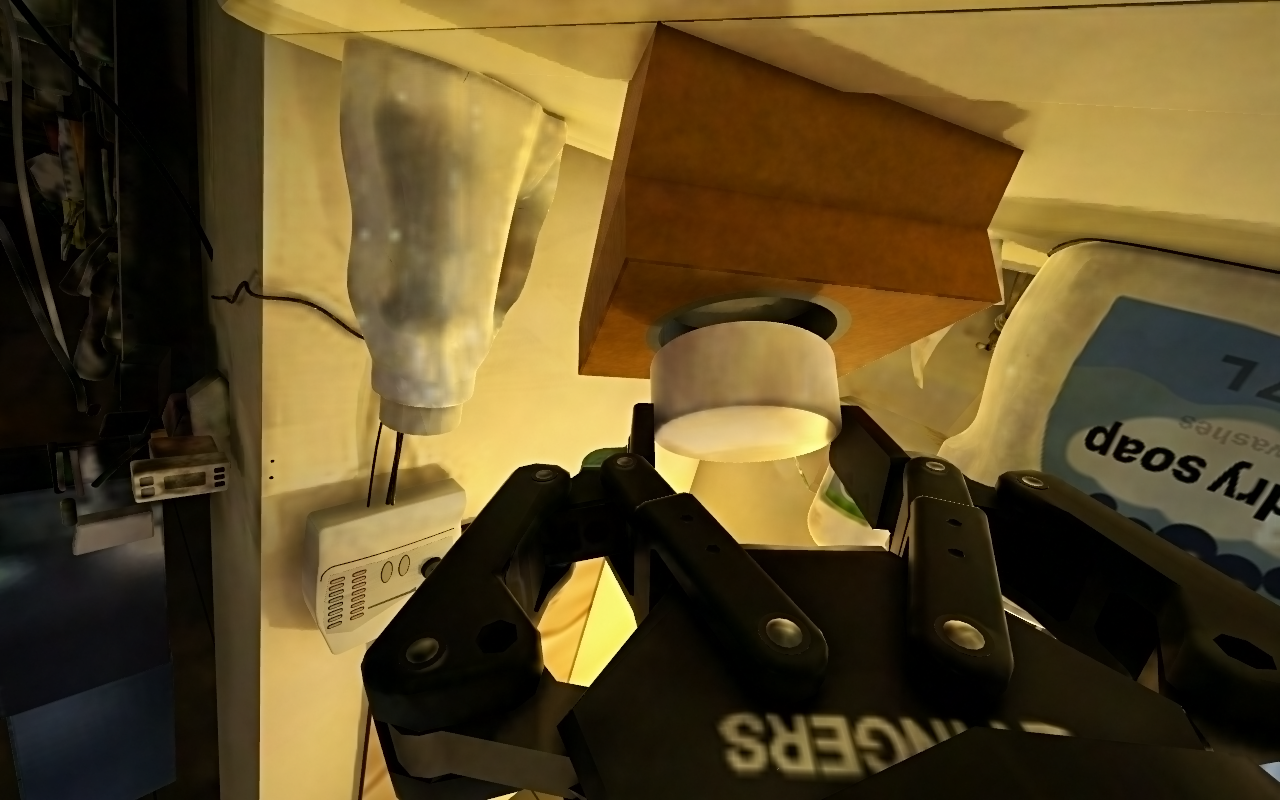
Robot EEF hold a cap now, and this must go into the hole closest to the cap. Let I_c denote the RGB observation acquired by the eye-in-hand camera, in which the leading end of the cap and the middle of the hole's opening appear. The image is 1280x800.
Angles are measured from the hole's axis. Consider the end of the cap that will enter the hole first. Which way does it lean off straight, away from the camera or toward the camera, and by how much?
Away from the camera, 8°
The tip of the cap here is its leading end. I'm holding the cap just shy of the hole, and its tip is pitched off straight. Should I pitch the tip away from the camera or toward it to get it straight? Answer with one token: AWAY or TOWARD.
TOWARD
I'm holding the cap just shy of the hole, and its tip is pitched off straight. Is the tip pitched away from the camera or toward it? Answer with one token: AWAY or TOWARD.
AWAY
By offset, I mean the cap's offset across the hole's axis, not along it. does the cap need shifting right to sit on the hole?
yes
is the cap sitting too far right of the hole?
no
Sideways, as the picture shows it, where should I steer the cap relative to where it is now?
Further right
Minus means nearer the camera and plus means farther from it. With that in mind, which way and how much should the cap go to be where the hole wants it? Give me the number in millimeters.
+12 mm
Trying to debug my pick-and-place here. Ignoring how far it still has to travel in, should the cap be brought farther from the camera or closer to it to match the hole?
Farther
